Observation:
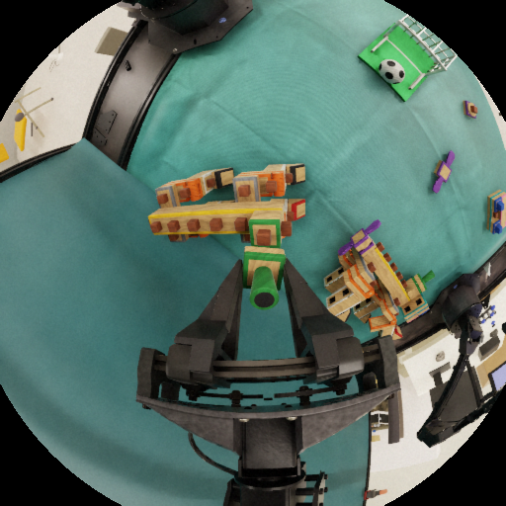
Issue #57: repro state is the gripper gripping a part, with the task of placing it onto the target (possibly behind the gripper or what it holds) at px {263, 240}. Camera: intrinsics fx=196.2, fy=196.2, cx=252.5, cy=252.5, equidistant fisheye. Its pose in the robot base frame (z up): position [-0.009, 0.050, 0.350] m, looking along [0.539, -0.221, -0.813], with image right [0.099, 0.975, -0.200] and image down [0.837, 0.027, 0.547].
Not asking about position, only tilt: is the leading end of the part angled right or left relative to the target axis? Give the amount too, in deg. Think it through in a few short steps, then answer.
Leading end at [262, 263]
30 mm back along its center line: [263, 284]
If it were straight, that would be at [255, 288]
The difference has a component of 6.2 px right
At about 1.4 px/mm, that's 6.2 / 1.4 = 4.4 mm
Its rear end leans asin(4.4 / 30) = 8° that way, so its leading end points left
So: Left, 8°
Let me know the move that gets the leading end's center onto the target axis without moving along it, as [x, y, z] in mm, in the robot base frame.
[-3.5, -4.7, 0.0]
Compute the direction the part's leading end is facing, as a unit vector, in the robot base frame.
[0.12, -0.19, -0.97]
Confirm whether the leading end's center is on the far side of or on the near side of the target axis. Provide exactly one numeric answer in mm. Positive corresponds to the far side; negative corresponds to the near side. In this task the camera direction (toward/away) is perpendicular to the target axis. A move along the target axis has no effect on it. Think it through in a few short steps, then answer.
Leading end at [262, 263], target at [263, 240]
Gap along the axis ≈ 32.9 mm
Pushed straight on, it lands at [267, 243]
Its miss has a component of 1.7 px to the far side
Scale that way ≈ 0.88 px/mm
Offset = 1.7 / 0.88 = 1.9 mm
So: 1.9
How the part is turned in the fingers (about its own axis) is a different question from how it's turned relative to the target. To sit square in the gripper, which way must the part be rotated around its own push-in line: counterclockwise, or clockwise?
It must be rotated counterclockwise, by 9 degrees.
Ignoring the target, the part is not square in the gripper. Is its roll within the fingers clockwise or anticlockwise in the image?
Clockwise
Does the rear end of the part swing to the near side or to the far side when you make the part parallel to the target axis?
Far side
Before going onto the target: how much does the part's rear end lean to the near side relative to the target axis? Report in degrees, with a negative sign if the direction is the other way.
10
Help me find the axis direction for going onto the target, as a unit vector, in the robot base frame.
[0.00, 0.00, -1.00]
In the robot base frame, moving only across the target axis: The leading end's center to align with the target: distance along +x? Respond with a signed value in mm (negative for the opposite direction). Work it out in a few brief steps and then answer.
Move right ≈ -5.5 mm, along [0.31, 0.95, 0.00]
Move to the far side ≈ -1.9 mm, along [0.95, -0.31, 0.00]
x: -5.5 × 0.31 + -1.9 × 0.95 = -3.5 mm
So: -3.5
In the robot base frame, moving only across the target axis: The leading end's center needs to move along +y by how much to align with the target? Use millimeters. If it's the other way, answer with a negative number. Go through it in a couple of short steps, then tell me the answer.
Move right ≈ -5.5 mm, along [0.31, 0.95, 0.00]
Move to the far side ≈ -1.9 mm, along [0.95, -0.31, 0.00]
y: -5.5 × 0.95 + -1.9 × -0.31 = -4.6 mm
So: -4.6
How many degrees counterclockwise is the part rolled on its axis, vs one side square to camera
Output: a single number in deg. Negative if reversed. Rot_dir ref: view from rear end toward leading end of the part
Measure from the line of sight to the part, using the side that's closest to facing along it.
-9
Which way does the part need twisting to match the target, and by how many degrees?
Counterclockwise, 10°
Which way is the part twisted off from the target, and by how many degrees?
Clockwise, 10°
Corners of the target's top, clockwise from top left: [256, 234], [269, 235], [269, 246], [257, 246]
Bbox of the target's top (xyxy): [256, 234, 269, 246]
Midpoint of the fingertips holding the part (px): [262, 263]
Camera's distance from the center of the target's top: 19.1 cm
